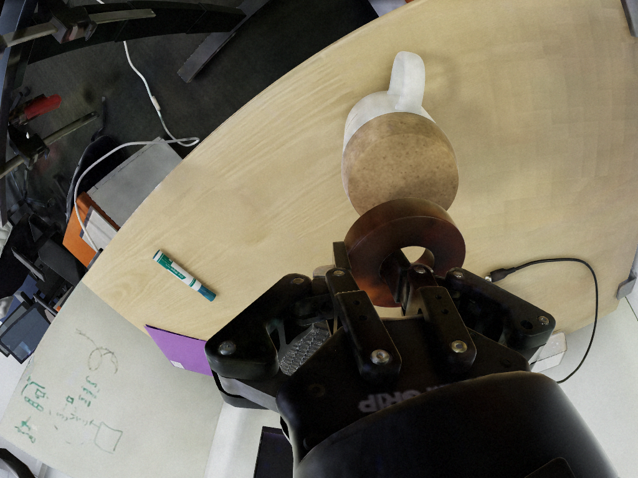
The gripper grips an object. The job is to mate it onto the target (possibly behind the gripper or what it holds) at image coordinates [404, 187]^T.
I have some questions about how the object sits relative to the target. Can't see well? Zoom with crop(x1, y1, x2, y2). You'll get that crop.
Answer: crop(280, 90, 530, 340)
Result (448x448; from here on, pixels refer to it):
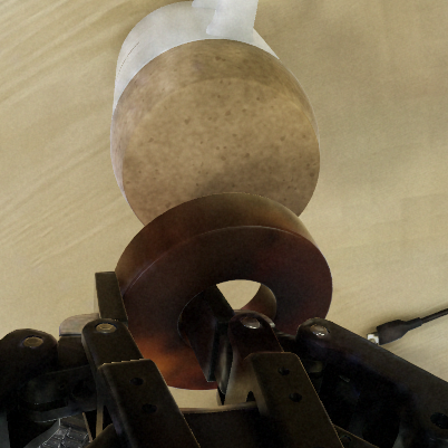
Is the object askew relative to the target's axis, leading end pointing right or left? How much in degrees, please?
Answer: 7.6° left
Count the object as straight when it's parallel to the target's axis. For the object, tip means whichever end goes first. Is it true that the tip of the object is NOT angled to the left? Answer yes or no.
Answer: no
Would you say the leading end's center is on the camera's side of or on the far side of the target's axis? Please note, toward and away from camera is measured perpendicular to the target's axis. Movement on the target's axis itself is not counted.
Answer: far side
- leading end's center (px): (216, 283)
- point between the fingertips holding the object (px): (148, 296)
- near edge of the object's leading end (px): (196, 196)
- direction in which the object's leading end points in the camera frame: [-0.01, -0.63, 0.78]
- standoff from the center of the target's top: 28.1 mm
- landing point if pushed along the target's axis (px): (208, 236)
